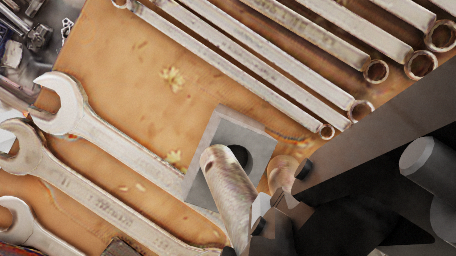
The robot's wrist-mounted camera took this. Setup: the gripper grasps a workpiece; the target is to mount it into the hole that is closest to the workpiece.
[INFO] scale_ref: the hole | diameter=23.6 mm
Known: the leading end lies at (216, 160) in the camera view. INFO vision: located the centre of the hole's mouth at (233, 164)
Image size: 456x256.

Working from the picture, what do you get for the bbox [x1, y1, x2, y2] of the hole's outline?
[213, 144, 253, 183]

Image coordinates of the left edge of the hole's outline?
(213, 165)

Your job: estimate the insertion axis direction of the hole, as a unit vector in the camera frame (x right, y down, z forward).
[-0.19, -0.20, 0.96]

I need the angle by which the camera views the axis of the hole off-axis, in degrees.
21

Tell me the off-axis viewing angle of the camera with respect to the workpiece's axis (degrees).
25

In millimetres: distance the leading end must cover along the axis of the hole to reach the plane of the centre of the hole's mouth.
5.2 mm

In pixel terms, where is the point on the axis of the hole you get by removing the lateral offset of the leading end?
(235, 166)

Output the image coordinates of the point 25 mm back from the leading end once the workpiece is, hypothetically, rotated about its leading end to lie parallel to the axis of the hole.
(225, 175)

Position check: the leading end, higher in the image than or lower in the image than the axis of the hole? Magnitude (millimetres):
4.3 mm higher

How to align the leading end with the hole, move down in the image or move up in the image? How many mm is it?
4.3 mm down

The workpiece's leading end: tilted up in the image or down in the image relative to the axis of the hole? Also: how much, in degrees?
6° up
